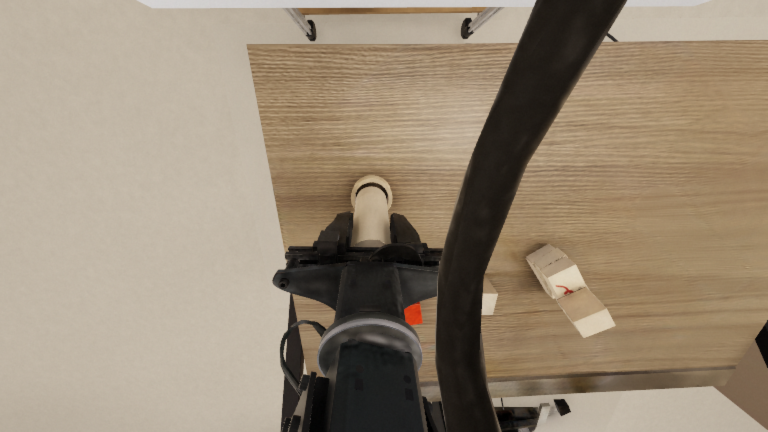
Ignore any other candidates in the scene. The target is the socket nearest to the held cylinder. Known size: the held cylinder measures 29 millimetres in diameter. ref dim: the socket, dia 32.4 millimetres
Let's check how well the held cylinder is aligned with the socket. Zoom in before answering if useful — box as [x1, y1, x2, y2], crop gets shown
[320, 150, 440, 270]
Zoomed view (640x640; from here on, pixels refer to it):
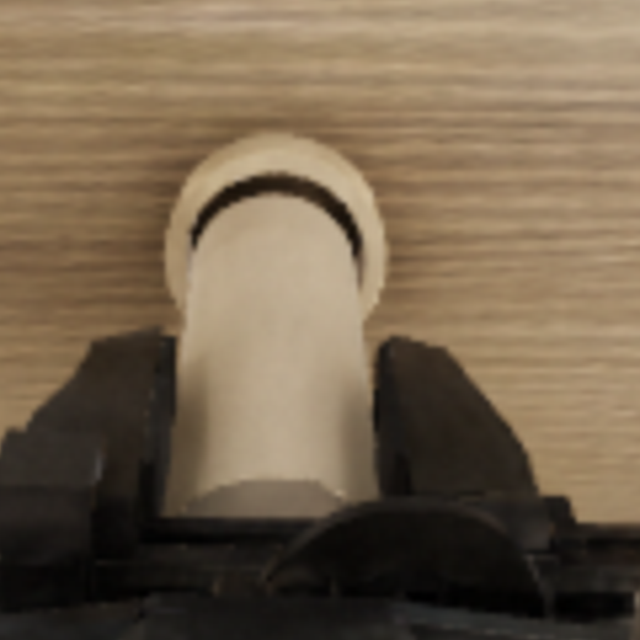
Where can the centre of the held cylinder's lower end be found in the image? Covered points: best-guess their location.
(273, 269)
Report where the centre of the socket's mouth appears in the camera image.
(275, 260)
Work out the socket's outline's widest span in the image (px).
179 px
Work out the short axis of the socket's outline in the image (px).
169 px
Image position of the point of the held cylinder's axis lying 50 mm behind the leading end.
(273, 409)
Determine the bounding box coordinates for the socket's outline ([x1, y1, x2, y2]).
[187, 174, 364, 343]
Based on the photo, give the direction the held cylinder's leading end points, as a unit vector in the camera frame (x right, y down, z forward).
[-0.04, -0.47, 0.88]
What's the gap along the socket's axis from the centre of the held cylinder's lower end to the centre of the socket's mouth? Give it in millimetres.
Hard to tell from this far: roughly 0 to 17 mm. A closer look would settle it.
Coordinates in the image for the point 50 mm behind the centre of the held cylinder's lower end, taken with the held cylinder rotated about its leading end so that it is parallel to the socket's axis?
(270, 374)
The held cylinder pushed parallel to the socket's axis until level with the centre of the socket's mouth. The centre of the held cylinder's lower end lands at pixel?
(274, 261)
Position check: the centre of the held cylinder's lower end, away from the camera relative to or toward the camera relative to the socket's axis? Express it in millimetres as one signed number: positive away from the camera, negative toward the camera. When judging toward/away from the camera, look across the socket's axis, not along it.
+0.1
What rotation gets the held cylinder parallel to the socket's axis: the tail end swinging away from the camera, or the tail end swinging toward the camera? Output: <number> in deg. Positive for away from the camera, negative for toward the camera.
-6.5
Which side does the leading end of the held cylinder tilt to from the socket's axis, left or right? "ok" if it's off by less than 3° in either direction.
ok
